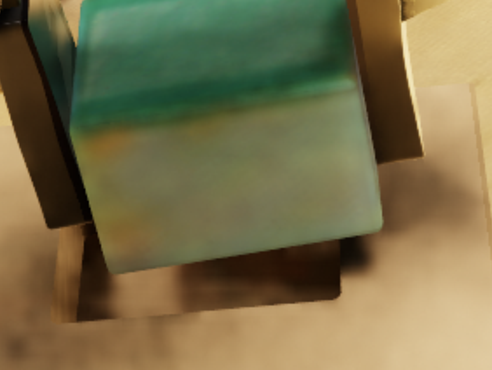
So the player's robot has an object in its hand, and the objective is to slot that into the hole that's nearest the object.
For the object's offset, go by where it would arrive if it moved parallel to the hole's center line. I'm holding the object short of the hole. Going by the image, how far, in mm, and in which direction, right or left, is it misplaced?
7.7 mm, right

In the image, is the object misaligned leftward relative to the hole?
No

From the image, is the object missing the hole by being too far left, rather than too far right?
No

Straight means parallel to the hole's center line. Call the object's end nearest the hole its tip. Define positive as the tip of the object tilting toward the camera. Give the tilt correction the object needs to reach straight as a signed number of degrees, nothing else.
-4

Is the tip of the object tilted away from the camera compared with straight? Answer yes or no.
no

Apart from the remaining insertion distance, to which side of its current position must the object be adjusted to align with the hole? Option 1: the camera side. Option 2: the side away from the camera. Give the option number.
1

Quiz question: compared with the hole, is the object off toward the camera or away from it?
Away from it

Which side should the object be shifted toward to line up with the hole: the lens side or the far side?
the lens side

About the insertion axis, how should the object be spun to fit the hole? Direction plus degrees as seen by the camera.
CW 2°

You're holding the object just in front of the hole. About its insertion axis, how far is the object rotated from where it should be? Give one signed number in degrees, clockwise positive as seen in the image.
-2°

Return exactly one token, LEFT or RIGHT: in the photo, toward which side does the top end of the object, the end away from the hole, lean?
LEFT

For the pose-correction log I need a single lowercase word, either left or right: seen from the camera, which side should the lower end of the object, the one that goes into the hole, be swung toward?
left
